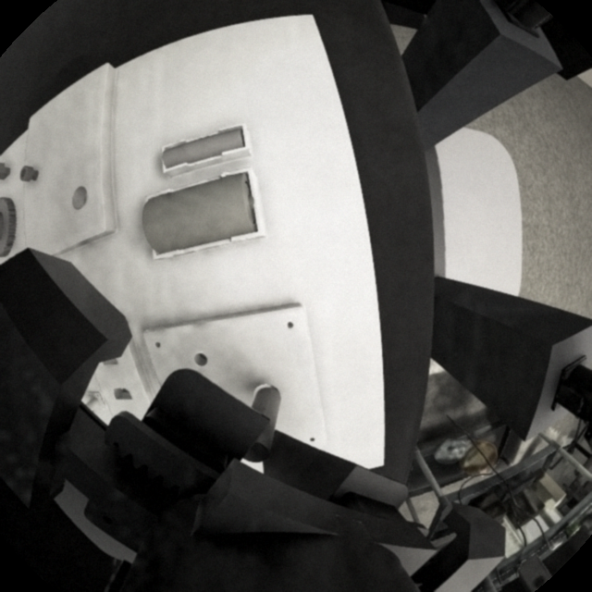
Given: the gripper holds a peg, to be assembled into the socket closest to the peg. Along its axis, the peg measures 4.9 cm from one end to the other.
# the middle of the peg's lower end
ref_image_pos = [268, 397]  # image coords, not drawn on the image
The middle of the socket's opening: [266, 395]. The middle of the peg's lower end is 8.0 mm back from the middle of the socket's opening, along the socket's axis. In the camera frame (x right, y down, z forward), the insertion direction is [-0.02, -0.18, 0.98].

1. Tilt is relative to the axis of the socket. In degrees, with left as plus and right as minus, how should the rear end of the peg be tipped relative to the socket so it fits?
-5°
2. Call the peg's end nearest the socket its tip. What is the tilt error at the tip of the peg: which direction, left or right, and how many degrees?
Right, 5°
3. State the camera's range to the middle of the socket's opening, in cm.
17.7 cm
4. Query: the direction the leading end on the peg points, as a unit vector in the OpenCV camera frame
[0.07, -0.21, 0.98]
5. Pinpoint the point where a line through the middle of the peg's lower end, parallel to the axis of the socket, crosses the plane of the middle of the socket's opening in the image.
[269, 391]
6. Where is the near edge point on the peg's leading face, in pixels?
[270, 387]
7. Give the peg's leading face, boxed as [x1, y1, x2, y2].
[256, 386, 281, 407]
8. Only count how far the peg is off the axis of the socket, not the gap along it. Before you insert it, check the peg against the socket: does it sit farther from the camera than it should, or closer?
Closer
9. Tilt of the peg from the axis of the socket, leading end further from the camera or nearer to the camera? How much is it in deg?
2° nearer
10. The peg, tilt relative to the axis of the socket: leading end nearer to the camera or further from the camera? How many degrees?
2° nearer
